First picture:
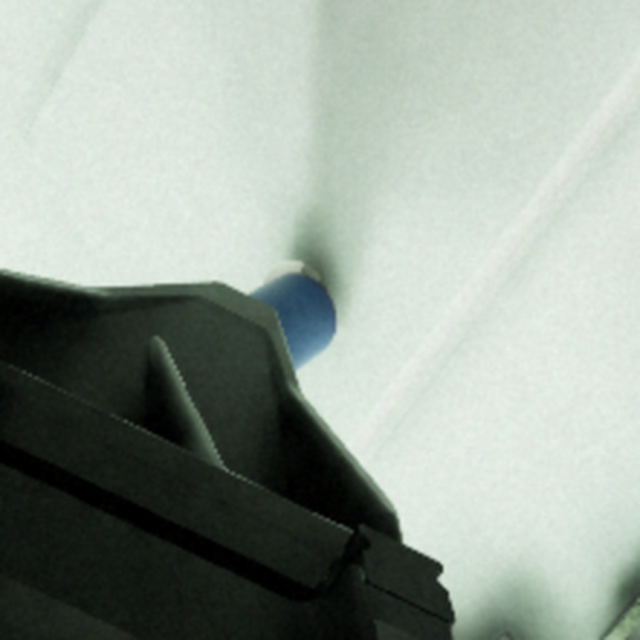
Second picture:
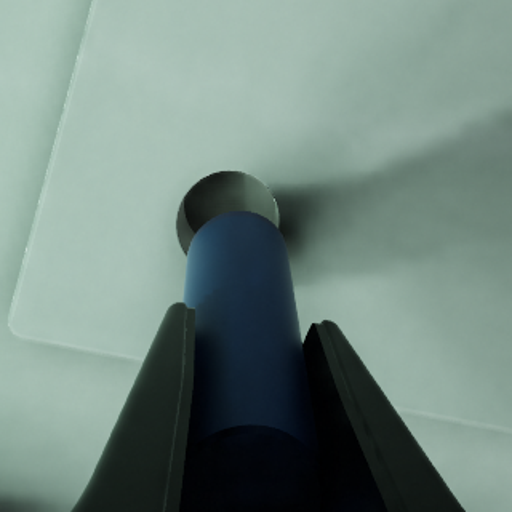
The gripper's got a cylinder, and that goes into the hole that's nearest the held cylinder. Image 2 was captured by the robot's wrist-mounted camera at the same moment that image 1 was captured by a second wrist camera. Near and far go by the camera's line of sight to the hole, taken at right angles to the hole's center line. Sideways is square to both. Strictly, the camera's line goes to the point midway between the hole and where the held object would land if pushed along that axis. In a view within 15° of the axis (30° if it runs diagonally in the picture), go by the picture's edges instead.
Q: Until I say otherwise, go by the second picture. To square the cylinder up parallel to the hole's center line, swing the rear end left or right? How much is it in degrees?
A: 2° left
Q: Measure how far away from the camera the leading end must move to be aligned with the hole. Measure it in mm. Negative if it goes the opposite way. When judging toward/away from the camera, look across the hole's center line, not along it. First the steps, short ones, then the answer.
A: The second picture: leading end at (237, 257), hole at (228, 222)
The first picture: leading end at (299, 314), hole at (295, 304)
Let g be the gap along the axis, d the offset away from the second picture's camera, and s the offset to the right in the second picture
s ≈ 1.9 mm
In the second picture it looks 5.2 mm out along the axis: 0.26 g + 0.97 d - 0.03 s = 5.2
In the first picture it looks -0.2 mm out along the axis: 0.59 g - 0.51 d - 0.63 s = -0.2
Solving: g = 5.2 mm, d = 4.0 mm
Final answer: -4.0
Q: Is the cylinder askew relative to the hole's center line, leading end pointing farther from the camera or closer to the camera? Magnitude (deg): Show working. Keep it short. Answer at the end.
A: If it were straight, the cylinder would be seen about 17° from end-on
It's seen about 27° from end-on
Its rear end leans 27 - 17 = 10° farther from the camera, so its leading end points closer to the camera
Final answer: 10° closer
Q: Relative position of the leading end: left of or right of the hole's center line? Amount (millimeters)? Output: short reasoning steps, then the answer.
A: Leading end at (237, 257), hole at (228, 222)
Gap along the axis ≈ 5.2 mm
Pushed straight in, it lands at (238, 247)
Its miss has a component of 11.7 px right
Scale that way ≈ 6.04 px/mm
Offset = 11.7 / 6.04 = 1.9 mm
Final answer: 1.9 mm right
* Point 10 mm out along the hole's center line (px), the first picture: (266, 314)
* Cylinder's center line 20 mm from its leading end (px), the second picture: (239, 330)
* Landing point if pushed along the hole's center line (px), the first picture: (314, 309)
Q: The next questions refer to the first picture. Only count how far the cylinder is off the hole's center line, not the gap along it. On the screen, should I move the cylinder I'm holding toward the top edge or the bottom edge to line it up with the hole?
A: top
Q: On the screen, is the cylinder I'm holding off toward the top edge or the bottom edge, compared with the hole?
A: bottom
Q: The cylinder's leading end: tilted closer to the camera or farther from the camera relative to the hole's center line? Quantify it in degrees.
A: 8° farther
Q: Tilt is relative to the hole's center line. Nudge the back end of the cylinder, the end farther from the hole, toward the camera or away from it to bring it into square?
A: Away from it
